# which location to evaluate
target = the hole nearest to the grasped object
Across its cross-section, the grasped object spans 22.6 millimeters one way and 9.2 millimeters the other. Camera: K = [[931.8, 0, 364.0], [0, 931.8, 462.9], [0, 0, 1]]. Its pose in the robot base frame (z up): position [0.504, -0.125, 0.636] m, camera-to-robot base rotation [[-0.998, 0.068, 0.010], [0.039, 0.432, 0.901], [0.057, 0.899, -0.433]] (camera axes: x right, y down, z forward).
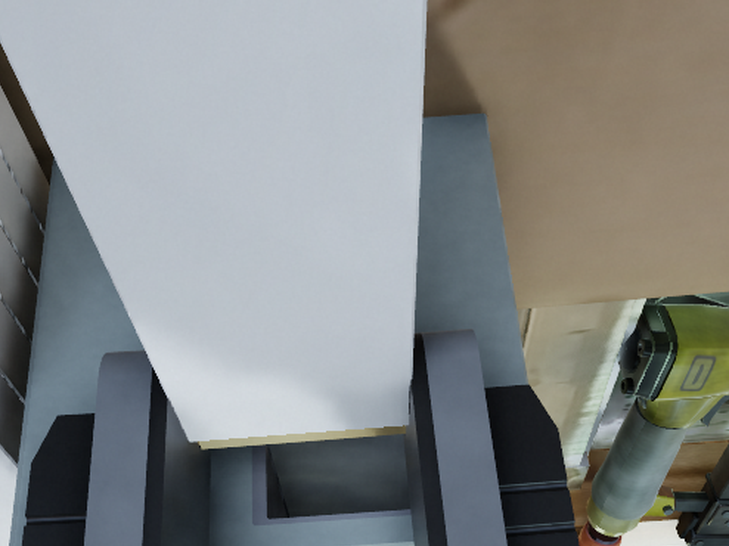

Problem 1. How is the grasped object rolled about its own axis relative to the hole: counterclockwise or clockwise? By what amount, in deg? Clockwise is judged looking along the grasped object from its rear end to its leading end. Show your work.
Across its leading end, its midline runs from x=199, y=430 to x=405, y=415
Matched to the hole, that would run from x=199, y=429 to x=405, y=416
So it's rolled about 1° counterclockwise
=> 1° counterclockwise

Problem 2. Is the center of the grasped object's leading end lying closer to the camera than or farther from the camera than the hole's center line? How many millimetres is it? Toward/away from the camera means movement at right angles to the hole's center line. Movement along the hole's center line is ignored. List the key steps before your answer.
Leading end at x=302, y=422, hole at x=366, y=473
Gap along the axis ≈ 8.4 mm
Pushed straight in, it lands at x=309, y=456
Its miss has a component of 24.5 px farther from the camera
Scale that way ≈ 7.69 px/mm
Offset = 24.5 / 7.69 = 3.2 mm
=> 3.2 mm farther

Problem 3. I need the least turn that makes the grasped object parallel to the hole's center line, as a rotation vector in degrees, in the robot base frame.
[2, 0, 1]

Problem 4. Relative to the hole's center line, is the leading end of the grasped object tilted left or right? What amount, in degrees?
0°

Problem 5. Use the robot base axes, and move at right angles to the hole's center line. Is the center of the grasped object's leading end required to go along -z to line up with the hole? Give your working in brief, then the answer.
Move right ≈ 6.2 mm, along [-1.00, 0.00, -0.09]
Move farther from the camera ≈ -3.2 mm, along [0.09, 0.00, -1.00]
z: 6.2 × -0.09 + -3.2 × -1.0 = 2.6 mm
=> no

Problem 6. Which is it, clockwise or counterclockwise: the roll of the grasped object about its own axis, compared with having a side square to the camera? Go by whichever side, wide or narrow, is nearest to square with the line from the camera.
clockwise

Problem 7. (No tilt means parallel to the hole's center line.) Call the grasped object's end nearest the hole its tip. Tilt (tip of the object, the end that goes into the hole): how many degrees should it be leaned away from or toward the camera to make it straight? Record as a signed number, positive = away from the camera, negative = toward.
-2°
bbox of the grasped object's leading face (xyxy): [199, 395, 407, 450]
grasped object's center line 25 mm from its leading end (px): x=277, y=292
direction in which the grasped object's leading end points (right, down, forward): [0.03, 0.40, 0.91]
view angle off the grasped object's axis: 27°
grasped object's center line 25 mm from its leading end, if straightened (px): x=274, y=284
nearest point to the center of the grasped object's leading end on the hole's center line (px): x=363, y=440
